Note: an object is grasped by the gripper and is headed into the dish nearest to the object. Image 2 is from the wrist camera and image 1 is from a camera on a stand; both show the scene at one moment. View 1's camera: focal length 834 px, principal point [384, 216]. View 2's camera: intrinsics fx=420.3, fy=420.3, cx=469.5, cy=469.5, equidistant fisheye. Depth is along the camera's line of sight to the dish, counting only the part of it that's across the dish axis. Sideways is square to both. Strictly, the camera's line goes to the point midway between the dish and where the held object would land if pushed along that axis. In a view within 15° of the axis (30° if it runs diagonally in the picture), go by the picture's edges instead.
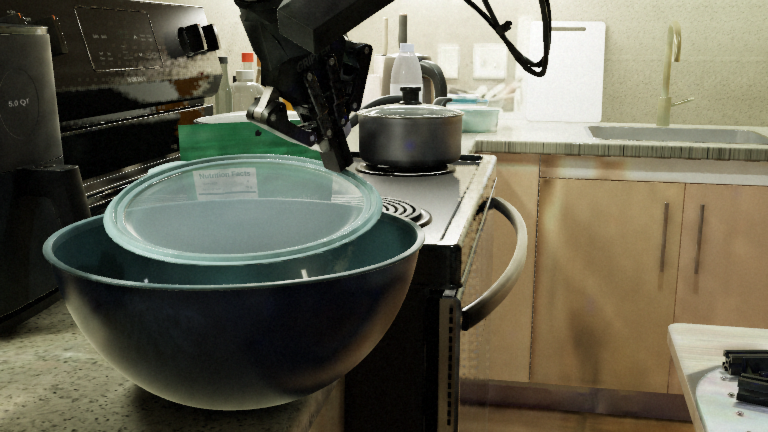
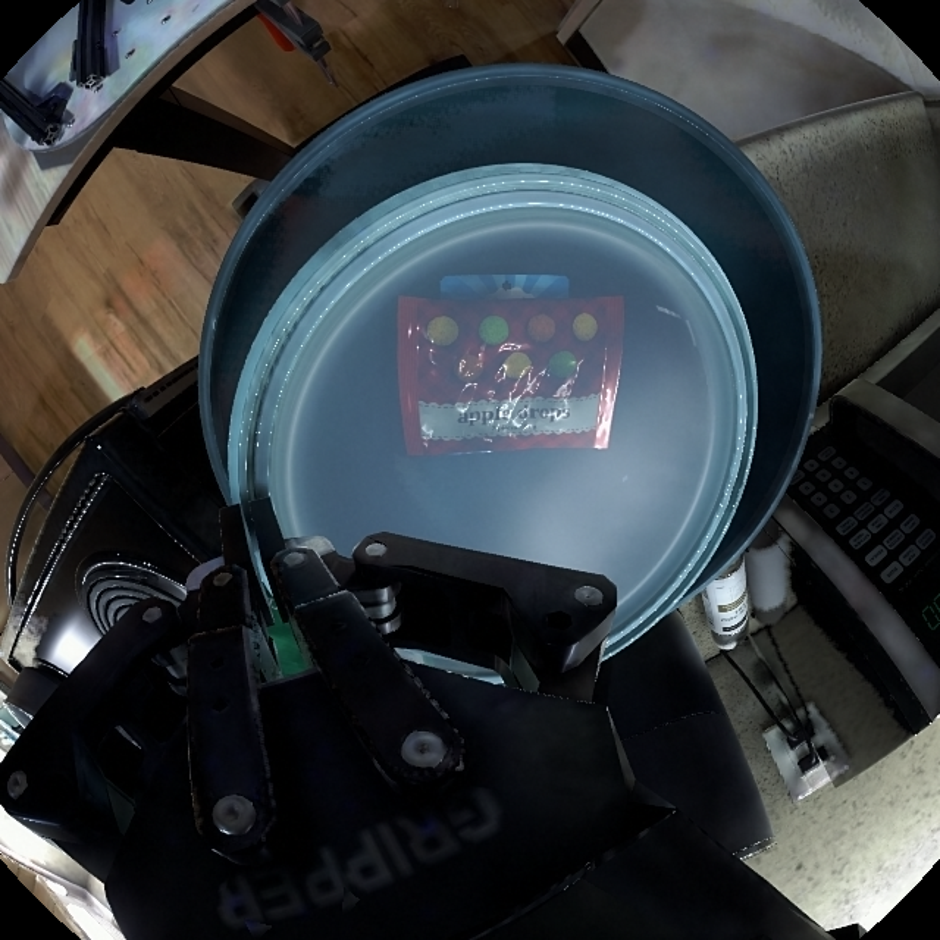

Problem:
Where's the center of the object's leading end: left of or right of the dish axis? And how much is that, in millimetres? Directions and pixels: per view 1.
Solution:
Right, 3.8 mm
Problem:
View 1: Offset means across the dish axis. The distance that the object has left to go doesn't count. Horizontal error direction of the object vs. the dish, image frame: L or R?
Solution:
R
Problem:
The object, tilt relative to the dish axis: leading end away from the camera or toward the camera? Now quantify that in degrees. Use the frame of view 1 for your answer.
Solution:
Away, 12°
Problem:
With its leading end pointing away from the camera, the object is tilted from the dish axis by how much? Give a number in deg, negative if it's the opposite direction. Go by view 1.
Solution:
12
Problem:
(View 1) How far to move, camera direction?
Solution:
16.2 mm toward the camera.
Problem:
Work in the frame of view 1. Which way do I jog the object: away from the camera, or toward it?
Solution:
toward
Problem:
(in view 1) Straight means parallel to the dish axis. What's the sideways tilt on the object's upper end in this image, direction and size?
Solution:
Left, 2°
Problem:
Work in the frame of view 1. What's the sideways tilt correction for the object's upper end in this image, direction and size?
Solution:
Right, 2°
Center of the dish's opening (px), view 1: [241, 235]
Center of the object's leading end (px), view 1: [245, 210]
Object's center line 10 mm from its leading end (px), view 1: [244, 199]
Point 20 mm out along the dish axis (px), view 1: [240, 211]
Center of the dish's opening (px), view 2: [560, 444]
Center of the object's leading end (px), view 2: [537, 491]
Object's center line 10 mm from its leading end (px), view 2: [548, 503]
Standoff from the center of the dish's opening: 17.6 mm
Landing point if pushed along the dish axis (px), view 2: [528, 468]
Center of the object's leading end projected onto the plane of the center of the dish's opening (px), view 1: [245, 231]
